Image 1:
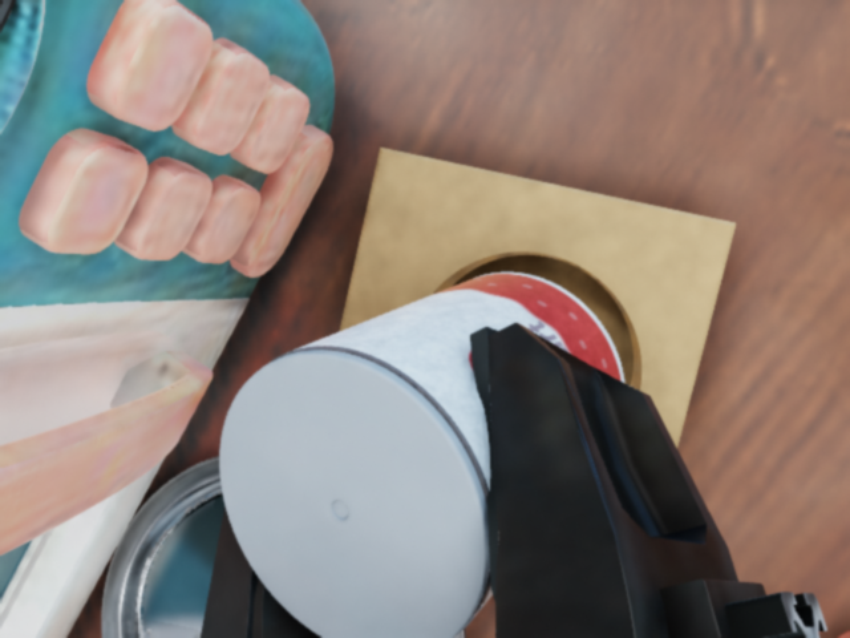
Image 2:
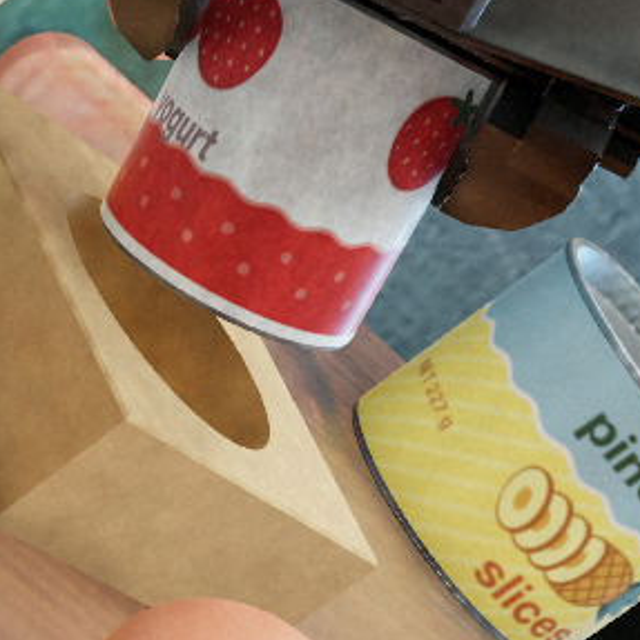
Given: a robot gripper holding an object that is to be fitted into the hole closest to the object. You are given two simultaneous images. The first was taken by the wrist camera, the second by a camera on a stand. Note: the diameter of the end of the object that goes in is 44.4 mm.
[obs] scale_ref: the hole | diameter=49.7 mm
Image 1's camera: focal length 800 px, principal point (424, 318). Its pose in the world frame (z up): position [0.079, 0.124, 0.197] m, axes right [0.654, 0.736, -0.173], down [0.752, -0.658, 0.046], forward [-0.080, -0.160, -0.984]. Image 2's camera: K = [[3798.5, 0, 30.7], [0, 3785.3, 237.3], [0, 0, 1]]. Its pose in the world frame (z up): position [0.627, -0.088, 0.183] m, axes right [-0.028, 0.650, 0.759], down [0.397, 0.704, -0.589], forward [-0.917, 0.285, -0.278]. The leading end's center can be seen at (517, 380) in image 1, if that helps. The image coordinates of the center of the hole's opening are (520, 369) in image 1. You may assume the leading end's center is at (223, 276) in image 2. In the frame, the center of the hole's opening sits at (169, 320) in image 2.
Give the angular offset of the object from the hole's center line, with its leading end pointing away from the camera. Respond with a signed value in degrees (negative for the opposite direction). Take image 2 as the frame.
3
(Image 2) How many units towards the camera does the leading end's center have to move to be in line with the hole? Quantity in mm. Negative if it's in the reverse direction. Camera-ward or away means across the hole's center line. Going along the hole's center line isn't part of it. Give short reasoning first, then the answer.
Leading end at (223, 276), hole at (169, 320)
Gap along the axis ≈ 11.4 mm
Pushed straight in, it lands at (166, 319)
Its miss has a component of 1.5 px nearer to the camera
Scale that way ≈ 1.68 px/mm
Offset = 1.5 / 1.68 = 0.9 mm
=> -0.9
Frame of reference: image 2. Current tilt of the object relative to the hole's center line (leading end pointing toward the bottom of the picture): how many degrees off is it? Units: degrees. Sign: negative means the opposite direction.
23
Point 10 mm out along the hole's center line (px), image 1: (518, 374)
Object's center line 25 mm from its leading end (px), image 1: (458, 423)
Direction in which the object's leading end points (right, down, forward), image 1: [0.50, -0.23, 0.83]
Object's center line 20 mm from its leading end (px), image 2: (282, 167)
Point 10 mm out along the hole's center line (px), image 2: (219, 283)
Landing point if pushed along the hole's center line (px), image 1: (520, 373)
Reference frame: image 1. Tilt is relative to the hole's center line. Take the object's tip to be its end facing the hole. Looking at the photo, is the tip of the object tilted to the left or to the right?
To the right.
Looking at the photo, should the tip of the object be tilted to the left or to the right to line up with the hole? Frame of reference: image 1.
To the left.
